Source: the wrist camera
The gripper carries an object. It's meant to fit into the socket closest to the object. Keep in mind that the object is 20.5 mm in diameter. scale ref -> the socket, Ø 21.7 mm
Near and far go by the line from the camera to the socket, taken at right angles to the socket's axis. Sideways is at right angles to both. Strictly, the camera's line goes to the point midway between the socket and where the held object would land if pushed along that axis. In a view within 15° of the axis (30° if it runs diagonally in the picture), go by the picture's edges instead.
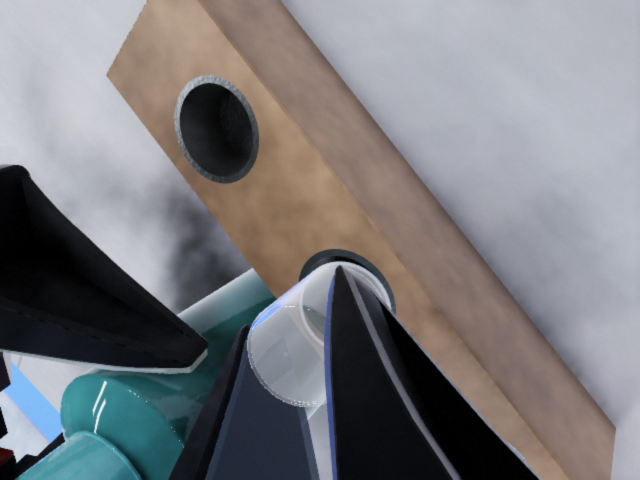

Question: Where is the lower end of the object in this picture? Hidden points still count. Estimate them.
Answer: (344, 308)

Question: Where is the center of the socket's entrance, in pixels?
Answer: (344, 300)

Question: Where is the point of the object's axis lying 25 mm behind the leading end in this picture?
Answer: (295, 356)

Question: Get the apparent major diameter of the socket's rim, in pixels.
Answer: 95 px

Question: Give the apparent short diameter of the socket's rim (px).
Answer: 73 px

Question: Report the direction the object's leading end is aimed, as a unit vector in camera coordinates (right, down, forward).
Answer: [0.37, -0.22, 0.90]

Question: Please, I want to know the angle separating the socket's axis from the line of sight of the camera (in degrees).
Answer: 39°

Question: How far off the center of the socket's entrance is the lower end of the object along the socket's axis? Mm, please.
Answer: 8 mm

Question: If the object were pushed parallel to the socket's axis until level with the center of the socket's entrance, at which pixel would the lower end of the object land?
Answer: (361, 292)

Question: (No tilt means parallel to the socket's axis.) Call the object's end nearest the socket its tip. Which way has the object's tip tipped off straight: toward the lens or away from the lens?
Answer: Away from the lens, by 12°.

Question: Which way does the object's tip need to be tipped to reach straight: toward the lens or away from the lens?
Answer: Toward the lens, by 12°.

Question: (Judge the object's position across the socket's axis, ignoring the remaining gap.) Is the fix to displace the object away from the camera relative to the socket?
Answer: Yes

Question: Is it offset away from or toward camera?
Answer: Toward
